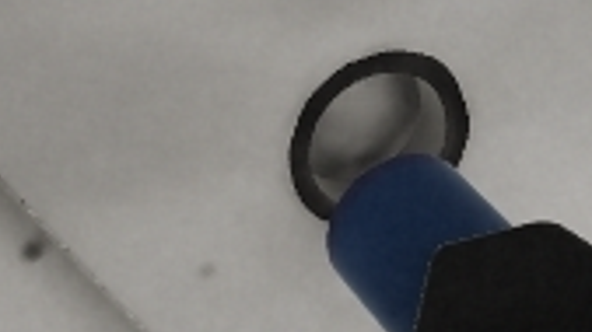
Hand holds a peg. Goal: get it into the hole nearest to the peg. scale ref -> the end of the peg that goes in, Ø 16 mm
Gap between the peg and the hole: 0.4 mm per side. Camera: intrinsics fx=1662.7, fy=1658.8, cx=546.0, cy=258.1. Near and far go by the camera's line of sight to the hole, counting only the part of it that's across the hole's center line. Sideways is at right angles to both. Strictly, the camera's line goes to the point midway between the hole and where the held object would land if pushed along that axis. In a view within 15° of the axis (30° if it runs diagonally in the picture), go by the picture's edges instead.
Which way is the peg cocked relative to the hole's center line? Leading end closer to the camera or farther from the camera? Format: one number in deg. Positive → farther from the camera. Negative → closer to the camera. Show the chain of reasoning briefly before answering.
If it were straight, the peg would be seen about 37° from end-on
It's seen about 42° from end-on
Its rear end leans 42 - 37 = 5° farther from the camera, so its leading end points closer to the camera
So: -5
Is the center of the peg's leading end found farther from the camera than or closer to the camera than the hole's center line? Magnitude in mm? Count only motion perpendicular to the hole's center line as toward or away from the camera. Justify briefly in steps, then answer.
Leading end at (396,221), hole at (381,143)
Gap along the axis ≈ 19.9 mm
Pushed straight in, it lands at (322,139)
Its miss has a component of 41.9 px closer to the camera
Scale that way ≈ 7.47 px/mm
Offset = 41.9 / 7.47 = 5.6 mm
So: closer, 5.6 mm
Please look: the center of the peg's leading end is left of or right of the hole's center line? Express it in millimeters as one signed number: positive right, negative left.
-4.5
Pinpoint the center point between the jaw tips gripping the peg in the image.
(538,290)
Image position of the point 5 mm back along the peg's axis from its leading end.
(419,245)
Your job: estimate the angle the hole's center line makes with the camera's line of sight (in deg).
35°
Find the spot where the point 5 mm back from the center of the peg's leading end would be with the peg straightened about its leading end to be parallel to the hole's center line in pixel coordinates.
(417,244)
